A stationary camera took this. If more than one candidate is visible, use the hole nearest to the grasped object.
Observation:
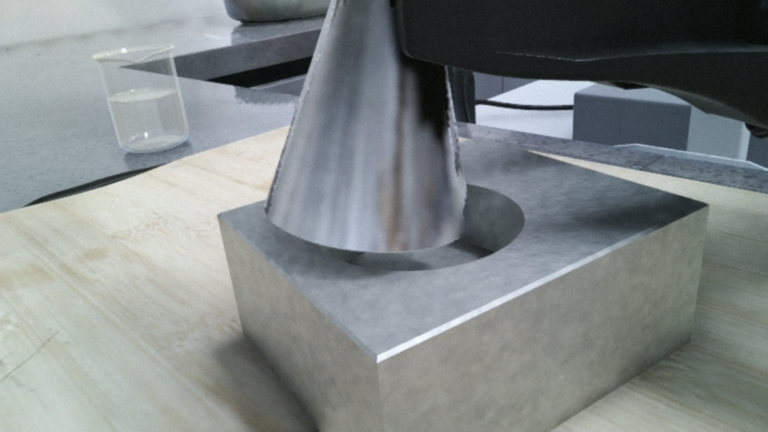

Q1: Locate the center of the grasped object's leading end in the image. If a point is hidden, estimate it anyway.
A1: (368, 210)
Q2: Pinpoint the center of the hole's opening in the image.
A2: (417, 219)
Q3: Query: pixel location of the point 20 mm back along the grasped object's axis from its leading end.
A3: (376, 111)
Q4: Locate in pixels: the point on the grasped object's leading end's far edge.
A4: (368, 179)
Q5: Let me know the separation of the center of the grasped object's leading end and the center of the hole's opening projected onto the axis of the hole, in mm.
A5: 3.9
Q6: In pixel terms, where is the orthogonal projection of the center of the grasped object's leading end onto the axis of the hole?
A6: (416, 202)
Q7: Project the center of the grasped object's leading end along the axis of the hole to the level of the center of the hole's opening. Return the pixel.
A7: (370, 227)
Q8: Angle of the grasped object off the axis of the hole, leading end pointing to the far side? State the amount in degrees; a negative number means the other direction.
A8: -3
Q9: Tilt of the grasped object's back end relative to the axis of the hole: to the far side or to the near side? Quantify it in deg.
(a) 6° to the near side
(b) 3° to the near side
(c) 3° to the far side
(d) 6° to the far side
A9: c
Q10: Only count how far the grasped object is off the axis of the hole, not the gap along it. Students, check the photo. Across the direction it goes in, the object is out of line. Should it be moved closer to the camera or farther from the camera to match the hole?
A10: Farther
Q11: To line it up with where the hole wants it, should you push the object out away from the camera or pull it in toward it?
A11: Push out
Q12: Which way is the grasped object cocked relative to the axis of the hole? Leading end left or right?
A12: left
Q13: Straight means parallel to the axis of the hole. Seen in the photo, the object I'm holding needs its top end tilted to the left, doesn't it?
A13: Yes
